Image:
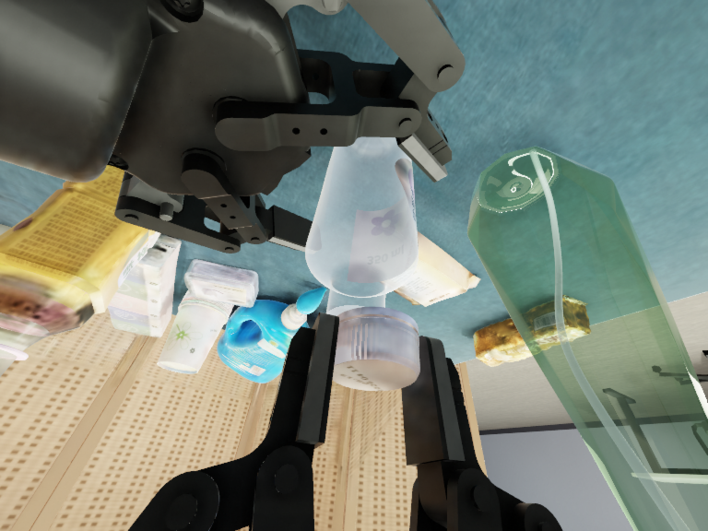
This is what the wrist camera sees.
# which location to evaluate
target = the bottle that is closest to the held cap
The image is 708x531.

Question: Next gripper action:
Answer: Swing the held cap's back end 3.0° to the far side, pivoting on its leading end. Shift the held cap 0.77 cm left and 0.85 cm to the far side. Then push it straight on.
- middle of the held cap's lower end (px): (373, 330)
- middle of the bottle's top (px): (354, 320)
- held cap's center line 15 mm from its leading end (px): (373, 369)
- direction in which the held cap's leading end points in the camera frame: [0.06, -0.75, 0.66]
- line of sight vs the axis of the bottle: 63.1°
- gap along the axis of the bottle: 0.80 cm
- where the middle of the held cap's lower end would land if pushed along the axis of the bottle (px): (374, 311)
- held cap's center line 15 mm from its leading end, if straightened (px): (372, 370)
